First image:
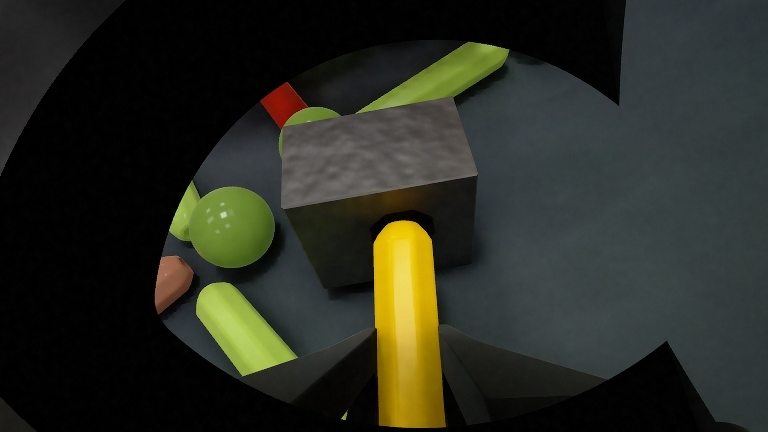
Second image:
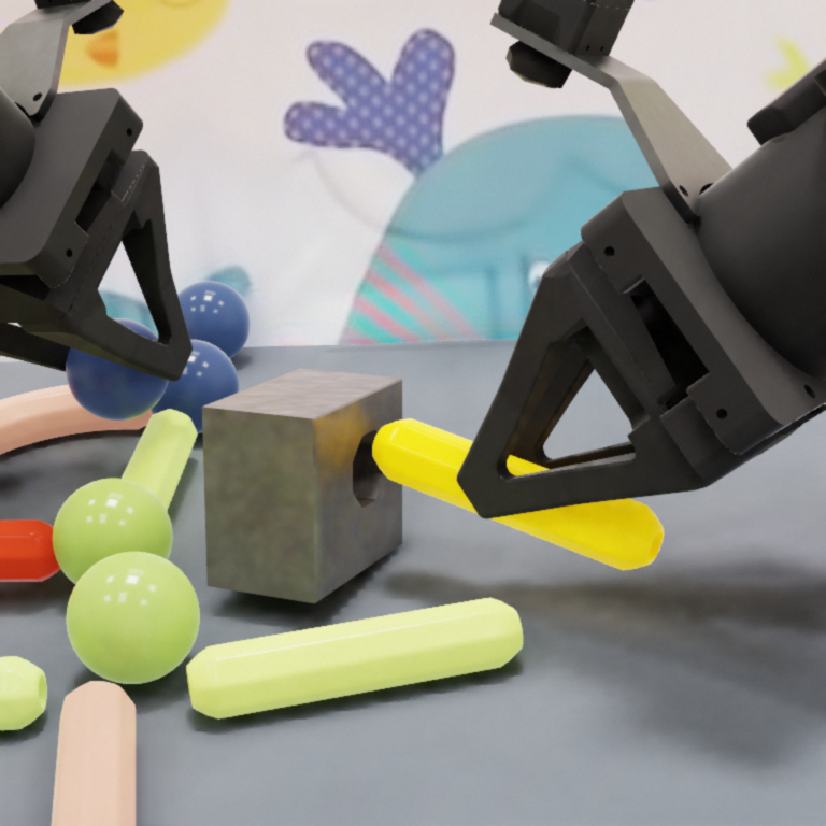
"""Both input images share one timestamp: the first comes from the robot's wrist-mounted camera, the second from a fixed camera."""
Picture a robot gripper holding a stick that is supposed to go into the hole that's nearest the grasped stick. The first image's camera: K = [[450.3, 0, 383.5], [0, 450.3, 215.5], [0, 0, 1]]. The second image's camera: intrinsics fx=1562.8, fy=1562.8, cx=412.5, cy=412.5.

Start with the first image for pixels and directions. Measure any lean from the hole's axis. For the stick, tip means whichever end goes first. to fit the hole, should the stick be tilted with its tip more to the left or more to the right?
left

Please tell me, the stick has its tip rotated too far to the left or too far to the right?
Too far to the right.

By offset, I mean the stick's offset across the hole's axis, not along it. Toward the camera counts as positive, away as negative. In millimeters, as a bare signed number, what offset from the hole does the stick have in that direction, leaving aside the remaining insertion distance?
8.6

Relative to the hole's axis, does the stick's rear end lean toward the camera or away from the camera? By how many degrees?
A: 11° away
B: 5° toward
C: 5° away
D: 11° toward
A

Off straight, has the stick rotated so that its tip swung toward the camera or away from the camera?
Toward the camera
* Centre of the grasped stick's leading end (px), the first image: (402, 227)
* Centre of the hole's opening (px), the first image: (402, 231)
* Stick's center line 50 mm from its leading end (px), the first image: (410, 398)
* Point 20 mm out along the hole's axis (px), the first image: (412, 284)
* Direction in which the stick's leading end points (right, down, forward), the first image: [-0.03, -0.91, 0.42]
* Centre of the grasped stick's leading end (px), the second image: (381, 442)
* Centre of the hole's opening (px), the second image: (369, 468)
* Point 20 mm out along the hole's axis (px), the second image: (430, 476)
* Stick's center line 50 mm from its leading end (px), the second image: (530, 498)
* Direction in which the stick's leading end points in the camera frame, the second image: [-0.84, -0.31, 0.44]
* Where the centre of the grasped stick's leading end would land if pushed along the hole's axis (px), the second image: (368, 440)
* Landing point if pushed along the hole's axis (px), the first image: (400, 216)

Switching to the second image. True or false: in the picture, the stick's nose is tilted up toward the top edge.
True
